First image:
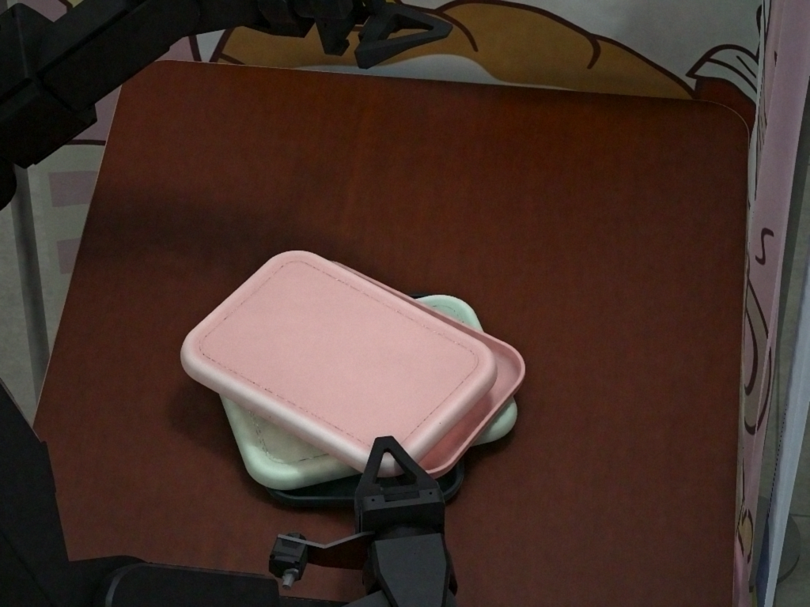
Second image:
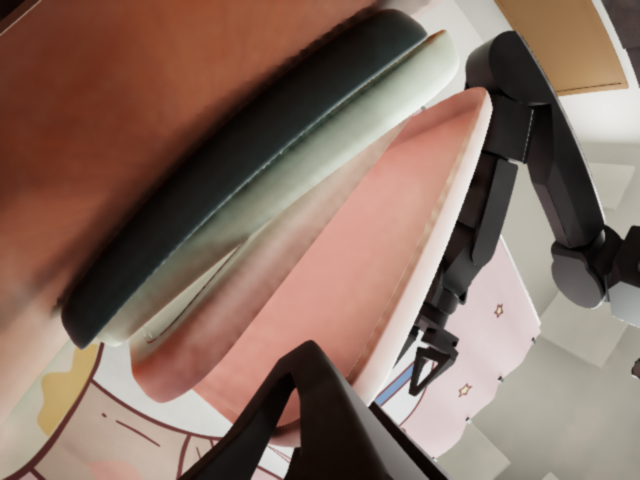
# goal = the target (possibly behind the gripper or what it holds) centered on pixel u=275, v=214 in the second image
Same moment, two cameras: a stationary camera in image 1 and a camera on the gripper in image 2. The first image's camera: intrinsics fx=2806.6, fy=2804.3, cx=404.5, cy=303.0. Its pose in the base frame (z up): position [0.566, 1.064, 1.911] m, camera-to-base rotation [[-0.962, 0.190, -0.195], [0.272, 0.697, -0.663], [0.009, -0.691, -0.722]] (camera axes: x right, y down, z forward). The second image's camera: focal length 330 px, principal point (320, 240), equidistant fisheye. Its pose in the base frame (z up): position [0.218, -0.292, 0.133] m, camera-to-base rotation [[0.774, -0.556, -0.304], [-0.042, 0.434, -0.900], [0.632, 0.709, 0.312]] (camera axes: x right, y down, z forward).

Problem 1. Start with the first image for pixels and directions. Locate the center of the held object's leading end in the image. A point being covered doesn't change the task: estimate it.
(338, 364)

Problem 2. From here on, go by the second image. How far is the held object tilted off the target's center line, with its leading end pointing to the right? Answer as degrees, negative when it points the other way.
-1

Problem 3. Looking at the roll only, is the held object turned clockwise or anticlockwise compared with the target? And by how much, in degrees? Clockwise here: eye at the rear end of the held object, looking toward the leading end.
Clockwise, 3°

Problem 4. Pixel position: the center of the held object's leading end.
(330, 215)

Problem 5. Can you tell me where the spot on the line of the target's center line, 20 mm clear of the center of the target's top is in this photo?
(296, 237)

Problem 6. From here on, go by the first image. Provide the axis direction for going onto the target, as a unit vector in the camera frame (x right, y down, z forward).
[-0.01, 0.69, 0.72]

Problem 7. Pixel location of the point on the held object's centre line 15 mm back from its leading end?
(338, 352)

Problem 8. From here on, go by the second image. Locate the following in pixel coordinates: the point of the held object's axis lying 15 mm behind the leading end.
(346, 234)

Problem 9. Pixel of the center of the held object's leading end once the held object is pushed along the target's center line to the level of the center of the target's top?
(309, 191)

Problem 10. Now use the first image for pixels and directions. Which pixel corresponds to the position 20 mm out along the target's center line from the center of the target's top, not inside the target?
(368, 346)

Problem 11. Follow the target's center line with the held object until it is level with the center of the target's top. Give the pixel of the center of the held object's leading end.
(339, 379)

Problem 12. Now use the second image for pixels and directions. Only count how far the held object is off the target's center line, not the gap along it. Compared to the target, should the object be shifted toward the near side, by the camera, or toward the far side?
Toward the far side, 19.9 mm.

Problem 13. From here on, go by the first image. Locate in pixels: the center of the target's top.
(368, 363)

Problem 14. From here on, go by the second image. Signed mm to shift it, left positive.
23.8 mm

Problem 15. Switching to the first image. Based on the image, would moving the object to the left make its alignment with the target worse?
Yes
